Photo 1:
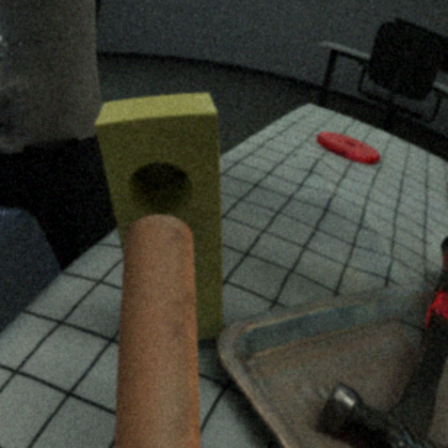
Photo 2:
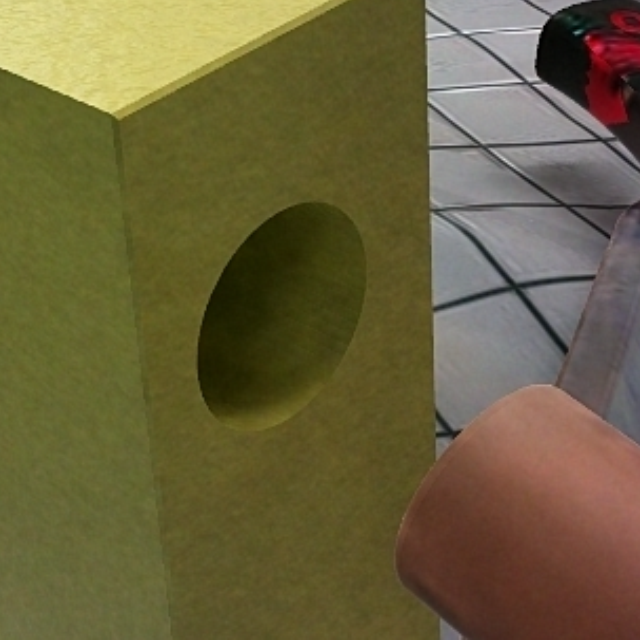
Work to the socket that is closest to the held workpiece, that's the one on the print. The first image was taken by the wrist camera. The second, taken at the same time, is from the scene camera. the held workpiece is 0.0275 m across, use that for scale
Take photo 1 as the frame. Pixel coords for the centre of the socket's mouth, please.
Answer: (159, 190)
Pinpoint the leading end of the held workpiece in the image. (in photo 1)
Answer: (159, 236)
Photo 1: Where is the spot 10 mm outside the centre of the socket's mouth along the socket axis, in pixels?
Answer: (159, 199)
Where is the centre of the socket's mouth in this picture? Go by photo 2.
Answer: (284, 318)
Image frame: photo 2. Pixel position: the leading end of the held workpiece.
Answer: (475, 483)
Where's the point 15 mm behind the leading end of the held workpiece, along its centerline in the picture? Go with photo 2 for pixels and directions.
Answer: (584, 567)
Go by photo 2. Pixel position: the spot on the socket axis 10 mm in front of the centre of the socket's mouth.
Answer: (348, 348)
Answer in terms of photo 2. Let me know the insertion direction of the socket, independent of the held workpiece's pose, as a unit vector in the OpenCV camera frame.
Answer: [-0.63, -0.32, 0.71]
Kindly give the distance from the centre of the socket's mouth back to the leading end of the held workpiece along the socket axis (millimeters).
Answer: 28.9 mm
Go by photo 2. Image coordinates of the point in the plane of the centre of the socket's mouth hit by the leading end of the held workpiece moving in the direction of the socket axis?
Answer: (282, 383)
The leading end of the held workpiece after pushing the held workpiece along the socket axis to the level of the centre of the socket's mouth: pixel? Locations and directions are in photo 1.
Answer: (159, 206)
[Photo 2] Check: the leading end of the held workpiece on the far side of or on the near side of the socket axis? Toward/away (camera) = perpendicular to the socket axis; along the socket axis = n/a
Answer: far side
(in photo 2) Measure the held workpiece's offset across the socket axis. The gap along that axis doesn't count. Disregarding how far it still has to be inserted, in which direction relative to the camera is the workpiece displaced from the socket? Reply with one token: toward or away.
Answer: away
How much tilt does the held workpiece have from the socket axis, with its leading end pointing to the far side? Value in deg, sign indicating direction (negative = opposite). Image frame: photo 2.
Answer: -7.9
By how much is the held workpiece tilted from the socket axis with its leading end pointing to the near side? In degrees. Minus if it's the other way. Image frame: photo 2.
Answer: 7.9
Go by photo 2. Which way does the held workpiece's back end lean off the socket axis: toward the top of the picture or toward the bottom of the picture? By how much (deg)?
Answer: down, 10.2°
